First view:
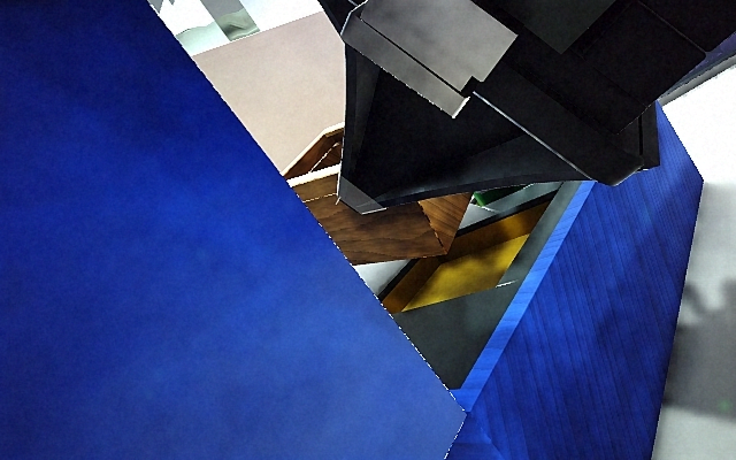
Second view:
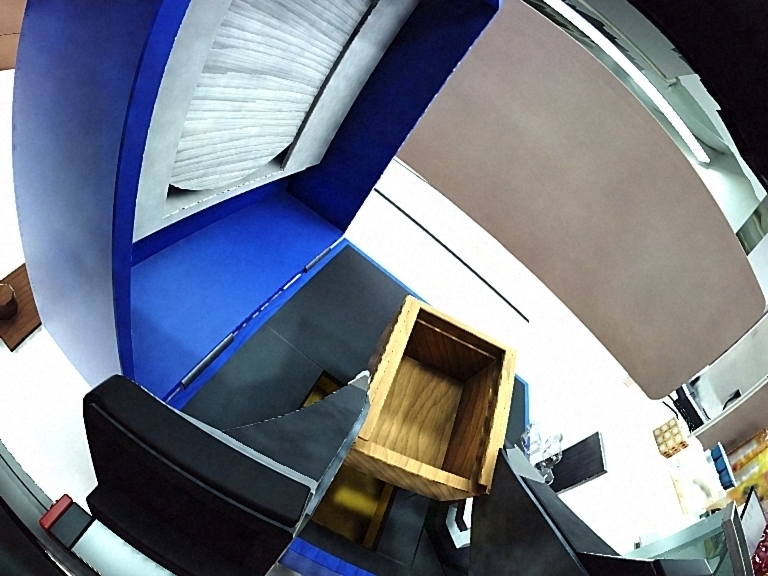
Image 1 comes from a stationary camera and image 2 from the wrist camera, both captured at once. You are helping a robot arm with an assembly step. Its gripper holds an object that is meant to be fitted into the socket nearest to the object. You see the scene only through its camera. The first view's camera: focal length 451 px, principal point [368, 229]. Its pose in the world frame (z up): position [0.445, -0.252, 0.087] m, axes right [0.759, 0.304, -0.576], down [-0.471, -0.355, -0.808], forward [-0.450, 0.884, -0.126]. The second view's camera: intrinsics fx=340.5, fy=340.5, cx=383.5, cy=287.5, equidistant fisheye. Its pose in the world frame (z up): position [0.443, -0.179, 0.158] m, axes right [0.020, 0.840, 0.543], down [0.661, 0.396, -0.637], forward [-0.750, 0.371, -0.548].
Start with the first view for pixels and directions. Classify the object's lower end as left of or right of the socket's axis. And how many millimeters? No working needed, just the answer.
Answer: left, 7 mm
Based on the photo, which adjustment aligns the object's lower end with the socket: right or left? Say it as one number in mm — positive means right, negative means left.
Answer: 7
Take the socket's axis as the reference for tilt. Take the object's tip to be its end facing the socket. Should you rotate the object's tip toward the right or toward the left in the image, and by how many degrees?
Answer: Toward the right, 5°
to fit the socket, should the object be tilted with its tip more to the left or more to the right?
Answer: right
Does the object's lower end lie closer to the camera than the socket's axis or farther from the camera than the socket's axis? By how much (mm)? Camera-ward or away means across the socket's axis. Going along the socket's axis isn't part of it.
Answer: farther, 22 mm
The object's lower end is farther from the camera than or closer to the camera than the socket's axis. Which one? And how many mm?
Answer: farther, 22 mm
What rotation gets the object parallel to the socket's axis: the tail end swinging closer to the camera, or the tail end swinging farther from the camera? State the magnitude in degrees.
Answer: farther, 18°
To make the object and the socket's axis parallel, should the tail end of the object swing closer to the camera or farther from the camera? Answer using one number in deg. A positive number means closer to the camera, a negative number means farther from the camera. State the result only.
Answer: -18
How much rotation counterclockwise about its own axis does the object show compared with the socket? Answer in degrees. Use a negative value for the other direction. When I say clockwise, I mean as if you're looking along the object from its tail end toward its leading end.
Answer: 6
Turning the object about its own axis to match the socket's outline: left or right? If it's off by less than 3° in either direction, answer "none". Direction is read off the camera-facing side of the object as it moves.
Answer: left
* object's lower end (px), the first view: [398, 220]
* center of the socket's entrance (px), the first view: [451, 259]
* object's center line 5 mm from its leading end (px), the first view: [392, 209]
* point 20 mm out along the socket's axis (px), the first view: [415, 206]
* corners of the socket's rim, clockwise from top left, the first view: [426, 243], [558, 189], [495, 286], [352, 323]
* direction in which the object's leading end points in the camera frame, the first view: [0.47, 0.77, 0.43]
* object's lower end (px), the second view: [408, 417]
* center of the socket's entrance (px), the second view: [346, 457]
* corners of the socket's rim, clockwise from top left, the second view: [324, 370], [415, 434], [375, 552], [251, 481]
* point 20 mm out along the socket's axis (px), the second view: [374, 440]
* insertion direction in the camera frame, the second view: [-0.54, 0.64, 0.55]
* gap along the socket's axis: 16 mm
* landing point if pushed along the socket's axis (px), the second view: [385, 432]
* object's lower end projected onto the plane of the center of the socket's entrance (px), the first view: [424, 256]
